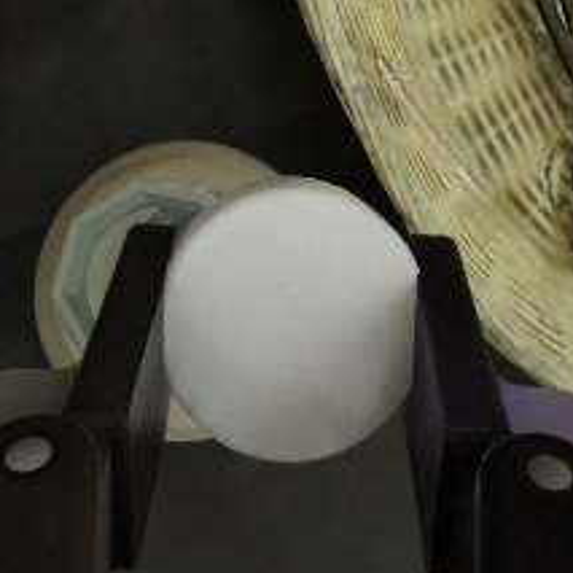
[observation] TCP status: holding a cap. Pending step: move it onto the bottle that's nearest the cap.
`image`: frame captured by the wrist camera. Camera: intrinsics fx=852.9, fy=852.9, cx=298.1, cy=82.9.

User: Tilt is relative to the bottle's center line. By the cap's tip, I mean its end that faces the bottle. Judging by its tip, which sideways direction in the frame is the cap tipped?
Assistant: Left
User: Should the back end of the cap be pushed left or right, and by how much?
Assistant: Left, 4°
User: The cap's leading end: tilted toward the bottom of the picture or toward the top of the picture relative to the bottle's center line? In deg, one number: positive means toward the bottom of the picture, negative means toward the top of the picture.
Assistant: -13
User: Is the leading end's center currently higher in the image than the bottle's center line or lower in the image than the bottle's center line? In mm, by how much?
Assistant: 3 mm lower
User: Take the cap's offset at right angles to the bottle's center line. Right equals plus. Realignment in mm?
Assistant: -20 mm
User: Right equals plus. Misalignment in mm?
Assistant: 20 mm
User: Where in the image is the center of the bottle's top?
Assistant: (148,276)
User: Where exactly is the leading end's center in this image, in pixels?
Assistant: (287,299)
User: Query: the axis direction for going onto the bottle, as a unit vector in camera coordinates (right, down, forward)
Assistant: [-0.01, 0.26, 0.97]
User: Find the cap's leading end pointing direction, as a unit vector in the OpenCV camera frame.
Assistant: [-0.07, 0.04, 1.00]
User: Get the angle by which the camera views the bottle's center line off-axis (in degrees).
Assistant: 9
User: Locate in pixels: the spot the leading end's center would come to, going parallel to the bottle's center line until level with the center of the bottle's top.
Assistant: (287,300)
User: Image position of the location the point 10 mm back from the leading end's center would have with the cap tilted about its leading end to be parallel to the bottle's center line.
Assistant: (287,298)
